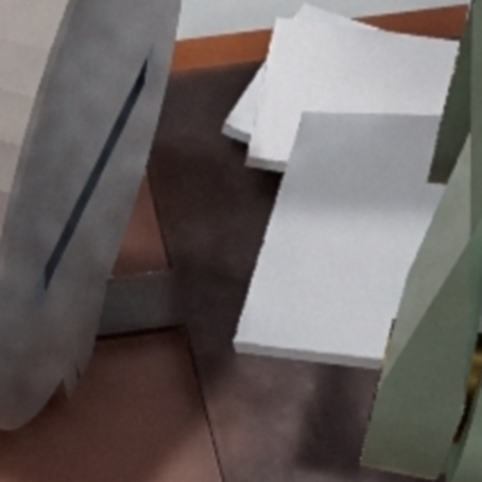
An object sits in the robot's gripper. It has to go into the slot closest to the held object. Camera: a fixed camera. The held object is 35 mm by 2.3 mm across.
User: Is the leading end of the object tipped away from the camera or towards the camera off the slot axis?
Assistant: away

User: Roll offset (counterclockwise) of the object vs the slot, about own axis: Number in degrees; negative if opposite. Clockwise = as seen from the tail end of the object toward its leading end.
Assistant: 5.5

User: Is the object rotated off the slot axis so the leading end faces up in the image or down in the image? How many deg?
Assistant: 11.0 deg down
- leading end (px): [270, 226]
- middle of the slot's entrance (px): [98, 169]
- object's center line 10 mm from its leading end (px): [354, 232]

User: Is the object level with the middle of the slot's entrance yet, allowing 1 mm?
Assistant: no
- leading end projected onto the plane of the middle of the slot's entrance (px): [97, 178]
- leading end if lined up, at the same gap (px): [272, 218]
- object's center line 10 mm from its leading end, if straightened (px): [351, 249]
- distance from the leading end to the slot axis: 1.7 mm
